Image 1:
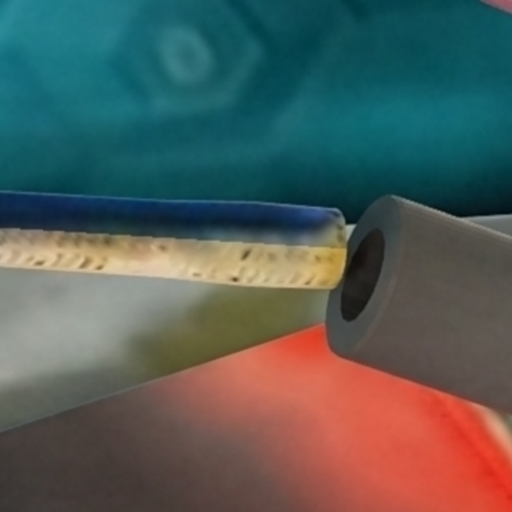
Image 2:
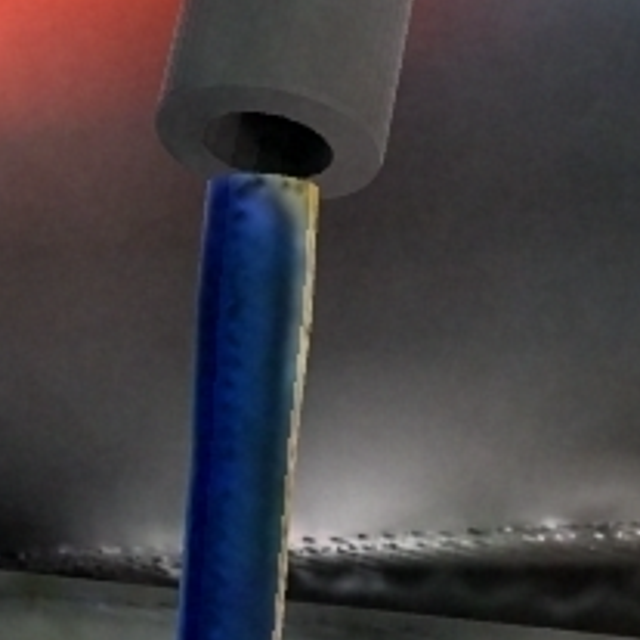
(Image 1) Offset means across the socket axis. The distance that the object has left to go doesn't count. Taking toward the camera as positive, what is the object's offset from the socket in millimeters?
1 mm

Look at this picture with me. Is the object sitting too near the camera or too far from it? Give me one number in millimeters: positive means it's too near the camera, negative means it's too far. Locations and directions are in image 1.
+1 mm

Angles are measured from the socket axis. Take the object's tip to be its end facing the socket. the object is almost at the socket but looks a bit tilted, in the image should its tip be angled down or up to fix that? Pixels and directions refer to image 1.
its tip should be angled down.

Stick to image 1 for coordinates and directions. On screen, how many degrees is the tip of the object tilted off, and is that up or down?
15°, up

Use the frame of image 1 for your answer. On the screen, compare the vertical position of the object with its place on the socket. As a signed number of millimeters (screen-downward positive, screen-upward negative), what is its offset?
-2 mm
